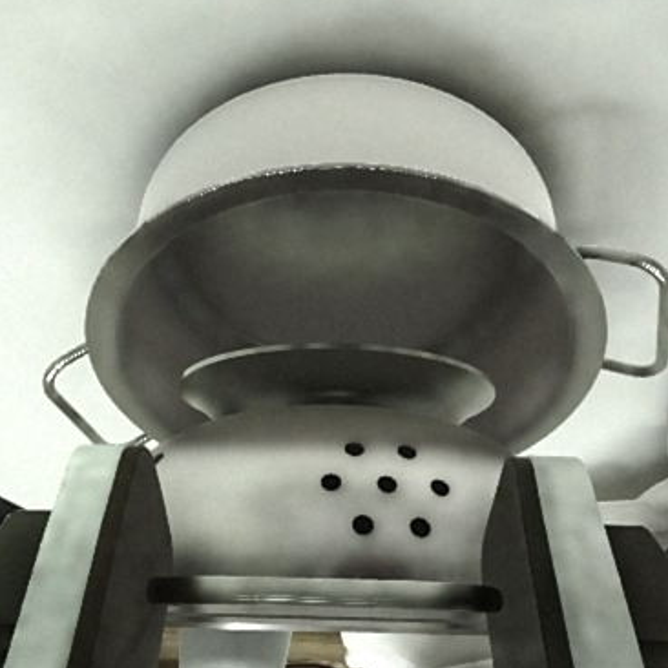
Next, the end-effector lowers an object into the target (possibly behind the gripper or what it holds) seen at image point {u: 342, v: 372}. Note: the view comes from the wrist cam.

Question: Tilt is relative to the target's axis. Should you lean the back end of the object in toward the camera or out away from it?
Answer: toward

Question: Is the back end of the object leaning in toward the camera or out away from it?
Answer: away

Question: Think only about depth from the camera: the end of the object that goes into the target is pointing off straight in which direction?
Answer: Toward the camera

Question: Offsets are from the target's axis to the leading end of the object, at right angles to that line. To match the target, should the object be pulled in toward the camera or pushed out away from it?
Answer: Pushed out

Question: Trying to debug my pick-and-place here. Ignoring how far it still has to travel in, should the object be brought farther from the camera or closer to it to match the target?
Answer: Farther

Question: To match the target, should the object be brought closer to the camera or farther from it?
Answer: Farther

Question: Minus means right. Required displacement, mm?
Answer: -1.2 mm

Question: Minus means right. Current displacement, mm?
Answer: 1.2 mm

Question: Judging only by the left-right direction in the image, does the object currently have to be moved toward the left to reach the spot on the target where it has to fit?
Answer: No
